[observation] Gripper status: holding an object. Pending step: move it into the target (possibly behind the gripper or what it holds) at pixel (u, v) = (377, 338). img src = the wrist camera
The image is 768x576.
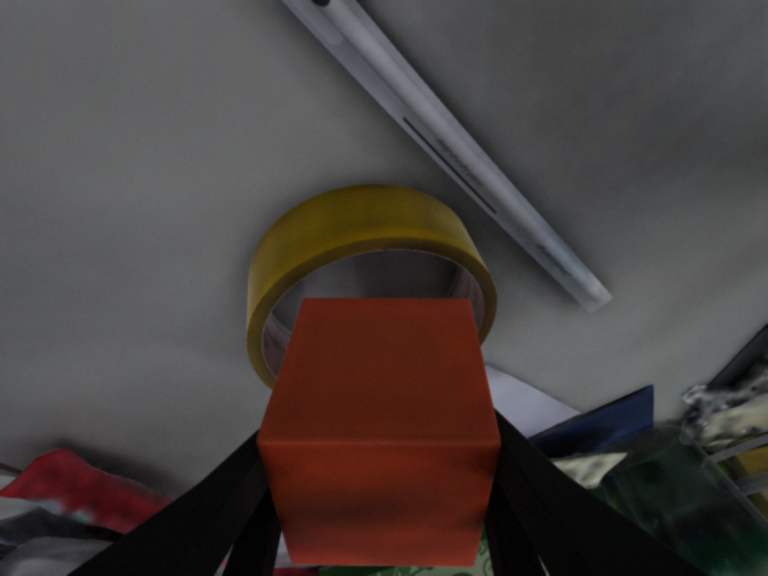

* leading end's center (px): [386, 361]
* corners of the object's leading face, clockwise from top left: [302, 296], [470, 296], [455, 414], [318, 413]
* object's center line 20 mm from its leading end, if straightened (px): [400, 415]

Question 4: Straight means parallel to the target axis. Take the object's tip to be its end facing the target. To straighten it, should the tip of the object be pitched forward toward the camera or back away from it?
The tip should be pitched forward toward the camera.

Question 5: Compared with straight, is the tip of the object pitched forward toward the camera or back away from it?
The tip is pitched back away from the camera.
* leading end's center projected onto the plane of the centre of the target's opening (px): [378, 331]
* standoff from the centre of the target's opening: 13.0 mm

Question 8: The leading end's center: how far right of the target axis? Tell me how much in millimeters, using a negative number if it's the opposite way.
+0.9

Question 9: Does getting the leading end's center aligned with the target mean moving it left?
yes

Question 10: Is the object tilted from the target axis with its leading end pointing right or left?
right
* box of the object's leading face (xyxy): [302, 296, 470, 414]
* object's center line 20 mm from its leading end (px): [385, 410]

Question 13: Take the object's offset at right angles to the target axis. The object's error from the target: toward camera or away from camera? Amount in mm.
Toward camera, 3.5 mm.

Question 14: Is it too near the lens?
Yes
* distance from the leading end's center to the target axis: 3.6 mm
